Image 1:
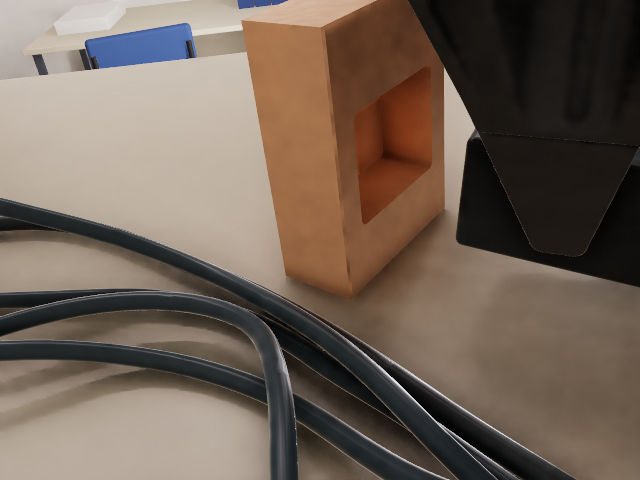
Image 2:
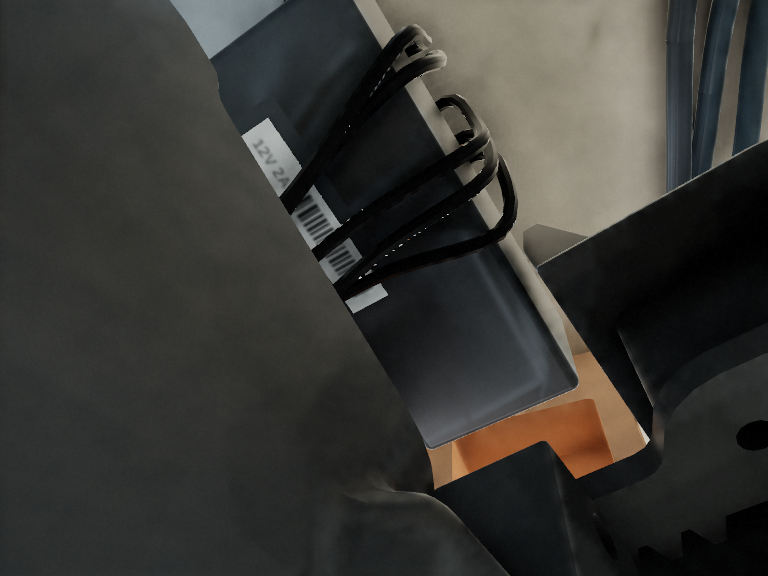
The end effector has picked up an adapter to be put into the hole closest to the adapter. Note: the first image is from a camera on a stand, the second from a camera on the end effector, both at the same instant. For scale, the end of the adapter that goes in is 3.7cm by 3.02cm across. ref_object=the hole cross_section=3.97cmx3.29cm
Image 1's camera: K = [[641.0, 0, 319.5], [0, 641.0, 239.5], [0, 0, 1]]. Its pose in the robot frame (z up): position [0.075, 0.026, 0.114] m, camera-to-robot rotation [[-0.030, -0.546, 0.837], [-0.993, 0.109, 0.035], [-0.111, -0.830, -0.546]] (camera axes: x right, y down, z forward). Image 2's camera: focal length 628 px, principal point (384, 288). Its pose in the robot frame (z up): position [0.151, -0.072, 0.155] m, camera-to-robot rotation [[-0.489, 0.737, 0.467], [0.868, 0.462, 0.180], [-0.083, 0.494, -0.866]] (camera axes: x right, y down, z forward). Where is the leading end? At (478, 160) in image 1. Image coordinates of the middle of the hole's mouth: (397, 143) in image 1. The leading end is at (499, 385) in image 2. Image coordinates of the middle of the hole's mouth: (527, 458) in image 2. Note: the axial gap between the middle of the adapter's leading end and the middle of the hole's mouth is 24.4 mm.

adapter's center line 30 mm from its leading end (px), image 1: (601, 183)
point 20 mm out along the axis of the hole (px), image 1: (463, 156)
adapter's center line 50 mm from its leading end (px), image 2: (385, 207)
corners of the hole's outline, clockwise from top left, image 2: (451, 431), (593, 396), (624, 493), (453, 528)
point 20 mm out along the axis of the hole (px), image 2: (504, 399)
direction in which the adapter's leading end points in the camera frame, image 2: [0.54, 0.79, 0.29]
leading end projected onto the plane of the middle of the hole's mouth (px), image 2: (528, 458)
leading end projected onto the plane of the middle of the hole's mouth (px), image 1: (396, 144)
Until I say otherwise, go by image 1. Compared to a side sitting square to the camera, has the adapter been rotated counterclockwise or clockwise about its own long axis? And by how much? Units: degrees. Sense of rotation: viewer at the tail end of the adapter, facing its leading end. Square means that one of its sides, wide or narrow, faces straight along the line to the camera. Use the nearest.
counterclockwise, 29.4°
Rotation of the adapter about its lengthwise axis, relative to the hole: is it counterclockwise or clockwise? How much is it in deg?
counterclockwise, 0.3°
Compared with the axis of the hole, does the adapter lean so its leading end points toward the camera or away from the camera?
toward
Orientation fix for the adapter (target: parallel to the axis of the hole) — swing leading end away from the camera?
yes
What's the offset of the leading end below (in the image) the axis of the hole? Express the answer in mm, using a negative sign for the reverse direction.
0.2
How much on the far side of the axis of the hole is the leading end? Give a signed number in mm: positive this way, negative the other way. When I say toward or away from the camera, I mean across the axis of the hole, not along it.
-0.2
